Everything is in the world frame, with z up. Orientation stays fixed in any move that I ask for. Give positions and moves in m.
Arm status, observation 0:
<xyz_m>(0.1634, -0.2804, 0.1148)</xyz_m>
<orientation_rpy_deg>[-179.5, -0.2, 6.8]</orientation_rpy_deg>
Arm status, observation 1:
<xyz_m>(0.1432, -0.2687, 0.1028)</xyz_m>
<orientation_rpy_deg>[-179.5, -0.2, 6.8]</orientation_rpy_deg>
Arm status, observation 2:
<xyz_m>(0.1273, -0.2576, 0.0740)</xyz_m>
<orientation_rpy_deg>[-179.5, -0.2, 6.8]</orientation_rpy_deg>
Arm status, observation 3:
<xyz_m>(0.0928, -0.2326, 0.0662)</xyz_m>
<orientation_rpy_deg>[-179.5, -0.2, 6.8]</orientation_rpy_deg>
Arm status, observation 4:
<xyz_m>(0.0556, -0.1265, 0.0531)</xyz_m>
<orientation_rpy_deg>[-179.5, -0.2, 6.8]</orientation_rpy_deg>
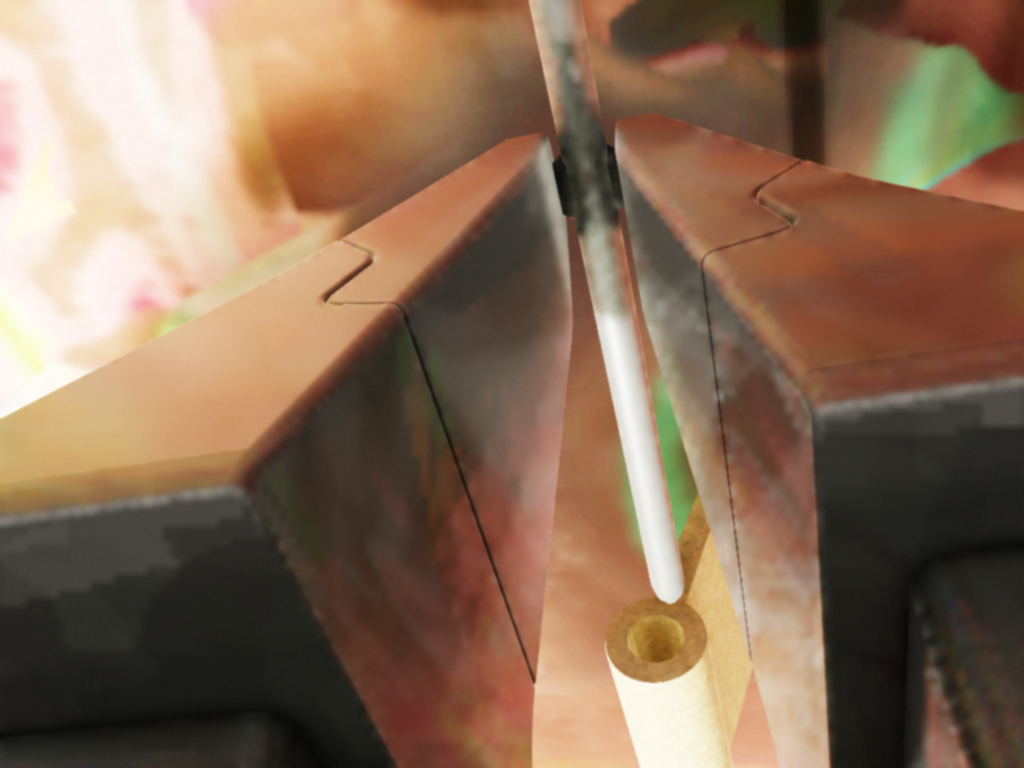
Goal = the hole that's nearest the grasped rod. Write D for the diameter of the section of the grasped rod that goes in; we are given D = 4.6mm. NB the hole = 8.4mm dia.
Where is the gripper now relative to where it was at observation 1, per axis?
(-0.0876, 0.1422, -0.0497)
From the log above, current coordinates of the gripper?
(0.0556, -0.1265, 0.0531)
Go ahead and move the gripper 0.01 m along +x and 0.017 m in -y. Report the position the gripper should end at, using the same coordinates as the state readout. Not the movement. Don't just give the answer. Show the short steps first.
Now at (0.0556, -0.1265, 0.0531)
Move by (0.0100, -0.0170, 0.0000)
x: 0.0556 + 0.0100 = 0.0656
y: -0.1265 - 0.0170 = -0.1435
z: 0.0531 + 0.0000 = 0.0531
Answer: (0.0656, -0.1435, 0.0531)
